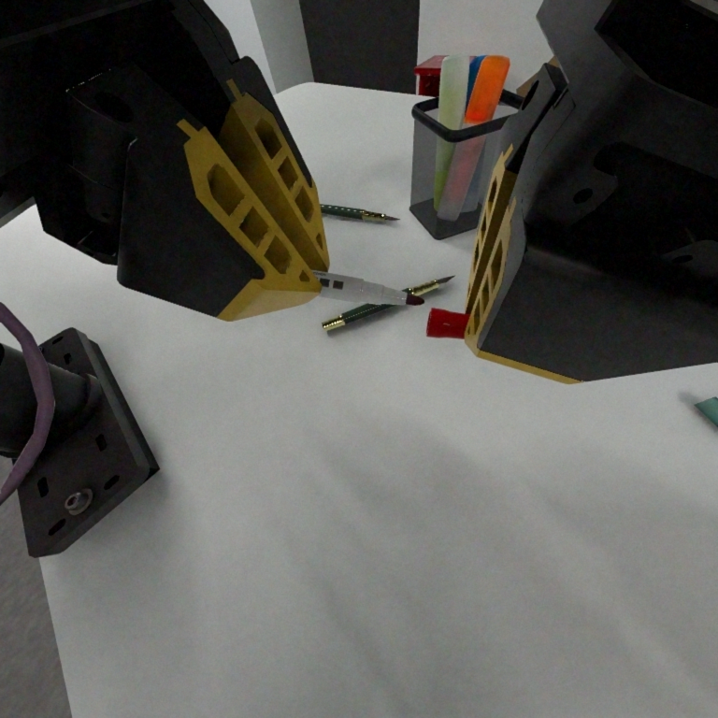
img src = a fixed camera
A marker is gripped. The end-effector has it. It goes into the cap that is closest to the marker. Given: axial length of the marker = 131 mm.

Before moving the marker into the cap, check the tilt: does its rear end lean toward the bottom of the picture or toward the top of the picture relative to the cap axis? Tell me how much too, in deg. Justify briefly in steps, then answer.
Leading end at (424, 302)
30 mm back along its center line: (360, 291)
If it were straight, that would be at (360, 294)
The difference has a component of 3.2 px toward the top of the picture
At about 2.19 px/mm, that's 3.2 / 2.19 = 1.5 mm
Its rear end leans asin(1.5 / 30) = 3° that way, so its leading end points toward the bottom of the picture
Answer: Up, 3°
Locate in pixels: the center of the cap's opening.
(428, 322)
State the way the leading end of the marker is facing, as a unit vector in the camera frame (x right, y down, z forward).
[0.98, 0.19, -0.07]
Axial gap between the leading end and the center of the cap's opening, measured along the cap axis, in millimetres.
3.5 mm
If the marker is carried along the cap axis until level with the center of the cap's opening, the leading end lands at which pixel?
(432, 303)
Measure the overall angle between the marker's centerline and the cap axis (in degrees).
6°
